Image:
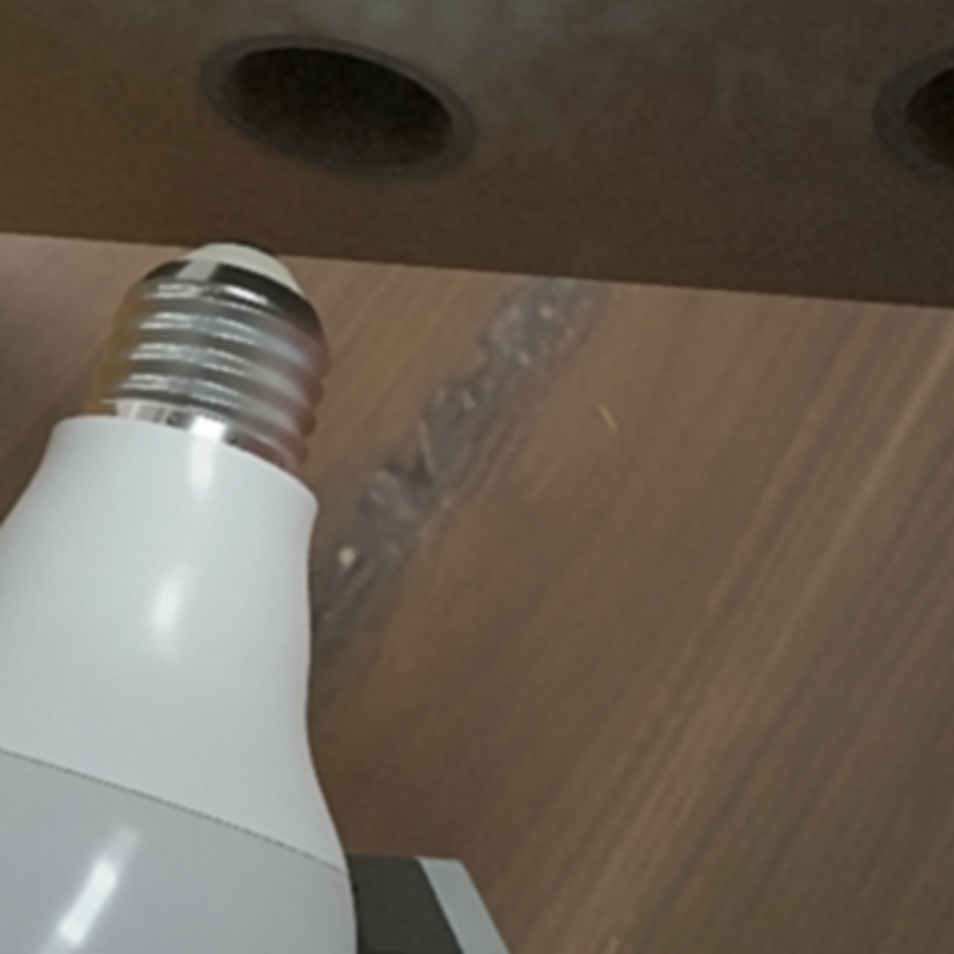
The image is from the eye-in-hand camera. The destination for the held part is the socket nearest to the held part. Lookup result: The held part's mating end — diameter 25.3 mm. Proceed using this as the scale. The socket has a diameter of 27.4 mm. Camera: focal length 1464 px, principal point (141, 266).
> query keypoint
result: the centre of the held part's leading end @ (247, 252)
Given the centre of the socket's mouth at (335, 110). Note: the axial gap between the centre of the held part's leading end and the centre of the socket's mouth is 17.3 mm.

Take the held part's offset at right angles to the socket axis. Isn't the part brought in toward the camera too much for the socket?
No

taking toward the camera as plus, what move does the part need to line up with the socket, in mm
+6.8 mm

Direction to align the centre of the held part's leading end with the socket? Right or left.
Right

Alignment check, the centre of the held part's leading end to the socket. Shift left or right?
Right

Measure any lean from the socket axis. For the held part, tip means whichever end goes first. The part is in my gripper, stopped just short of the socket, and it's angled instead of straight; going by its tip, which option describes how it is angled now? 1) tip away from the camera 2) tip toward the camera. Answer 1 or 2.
1

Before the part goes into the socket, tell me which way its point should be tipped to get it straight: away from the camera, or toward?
Toward

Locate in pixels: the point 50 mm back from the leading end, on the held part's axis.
(124, 674)

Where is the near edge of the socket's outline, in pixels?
(352, 55)

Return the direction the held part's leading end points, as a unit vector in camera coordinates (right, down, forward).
[0.28, -0.87, 0.39]

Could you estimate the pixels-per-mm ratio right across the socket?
8.7

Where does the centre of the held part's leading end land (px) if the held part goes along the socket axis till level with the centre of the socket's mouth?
(284, 122)

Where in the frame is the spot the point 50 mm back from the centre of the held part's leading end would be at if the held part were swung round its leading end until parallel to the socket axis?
(127, 679)

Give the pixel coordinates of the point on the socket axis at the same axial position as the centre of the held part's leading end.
(299, 244)
